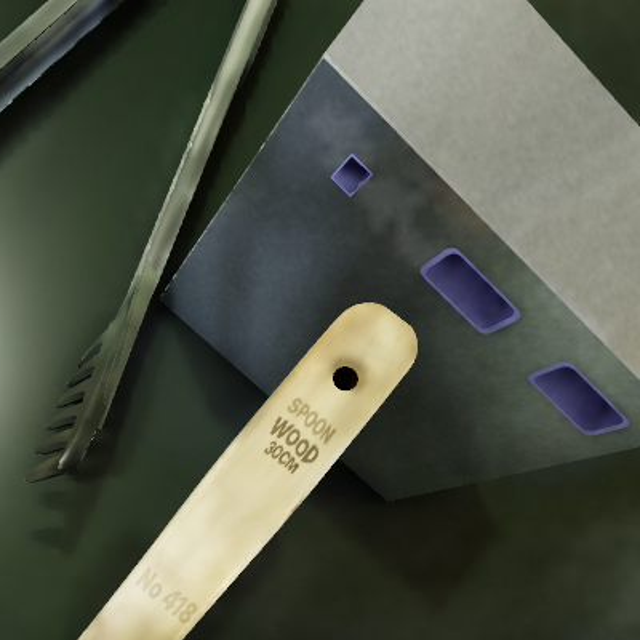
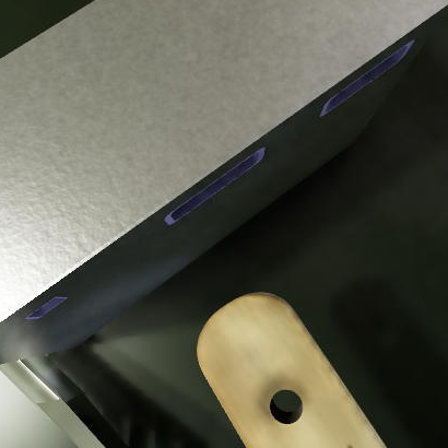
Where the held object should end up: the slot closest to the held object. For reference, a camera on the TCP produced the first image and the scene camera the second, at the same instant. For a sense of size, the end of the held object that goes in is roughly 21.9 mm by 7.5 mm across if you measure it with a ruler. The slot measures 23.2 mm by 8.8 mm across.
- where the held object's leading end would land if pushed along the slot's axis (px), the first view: (436, 256)
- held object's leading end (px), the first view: (389, 322)

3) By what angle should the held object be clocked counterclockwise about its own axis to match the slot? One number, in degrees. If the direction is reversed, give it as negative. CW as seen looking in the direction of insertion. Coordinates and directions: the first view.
-10.1

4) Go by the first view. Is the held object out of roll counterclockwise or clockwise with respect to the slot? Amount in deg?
counterclockwise, 10.1°
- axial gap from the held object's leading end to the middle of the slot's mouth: 21 mm

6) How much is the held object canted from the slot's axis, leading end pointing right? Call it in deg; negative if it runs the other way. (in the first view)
3.4

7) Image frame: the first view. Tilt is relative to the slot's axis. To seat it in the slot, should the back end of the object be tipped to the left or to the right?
right
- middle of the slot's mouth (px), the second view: (216, 186)
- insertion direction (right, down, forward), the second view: [-0.60, -0.78, 0.20]

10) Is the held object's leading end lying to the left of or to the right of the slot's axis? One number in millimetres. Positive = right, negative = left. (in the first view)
-12
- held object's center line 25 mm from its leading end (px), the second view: (297, 415)
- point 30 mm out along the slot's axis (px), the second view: (302, 301)
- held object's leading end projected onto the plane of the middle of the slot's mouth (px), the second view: (166, 221)
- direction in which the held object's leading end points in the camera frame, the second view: [-0.55, -0.81, 0.19]
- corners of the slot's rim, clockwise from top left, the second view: (169, 214), (259, 149), (257, 162), (174, 221)
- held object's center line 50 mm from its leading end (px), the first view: (265, 473)
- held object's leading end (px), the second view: (226, 304)
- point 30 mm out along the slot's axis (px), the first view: (404, 383)

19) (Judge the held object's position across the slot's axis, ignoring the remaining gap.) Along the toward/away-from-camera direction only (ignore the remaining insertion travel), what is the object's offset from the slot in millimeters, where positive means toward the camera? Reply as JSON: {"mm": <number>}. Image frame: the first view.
{"mm": 6}
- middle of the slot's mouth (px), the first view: (469, 292)
